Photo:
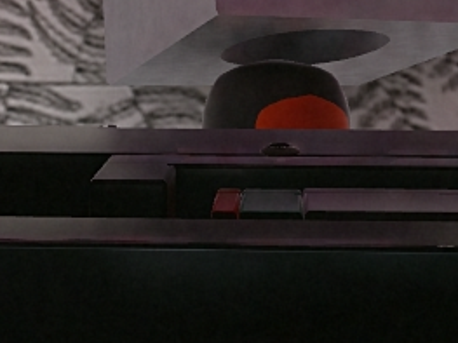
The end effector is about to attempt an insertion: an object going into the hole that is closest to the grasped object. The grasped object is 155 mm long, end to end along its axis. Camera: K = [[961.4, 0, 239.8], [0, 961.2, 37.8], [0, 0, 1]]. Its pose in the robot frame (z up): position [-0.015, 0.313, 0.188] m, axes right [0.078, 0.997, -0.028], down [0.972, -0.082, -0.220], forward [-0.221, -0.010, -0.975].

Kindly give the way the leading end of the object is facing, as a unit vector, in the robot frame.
[-1.00, 0.07, -0.03]
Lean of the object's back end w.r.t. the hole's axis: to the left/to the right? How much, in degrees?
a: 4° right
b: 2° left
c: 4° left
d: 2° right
c
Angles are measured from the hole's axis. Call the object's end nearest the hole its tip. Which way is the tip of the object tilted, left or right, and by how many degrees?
Right, 4 degrees
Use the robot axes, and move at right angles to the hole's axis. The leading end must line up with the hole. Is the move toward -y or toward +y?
+y
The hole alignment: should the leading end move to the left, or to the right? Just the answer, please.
Right
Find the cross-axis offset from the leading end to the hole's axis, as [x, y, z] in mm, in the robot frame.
[0.0, 4.9, -2.5]
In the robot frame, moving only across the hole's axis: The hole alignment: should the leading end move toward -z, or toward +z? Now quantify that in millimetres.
-z, 2.5 mm
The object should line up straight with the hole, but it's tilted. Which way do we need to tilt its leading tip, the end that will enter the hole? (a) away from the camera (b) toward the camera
b
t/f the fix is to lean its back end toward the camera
false
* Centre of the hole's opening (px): (304, 49)
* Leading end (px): (274, 64)
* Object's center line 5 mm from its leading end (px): (275, 96)
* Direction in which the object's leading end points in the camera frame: [0.00, -0.97, 0.25]
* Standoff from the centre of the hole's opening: 2.5 mm
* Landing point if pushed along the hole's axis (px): (273, 48)
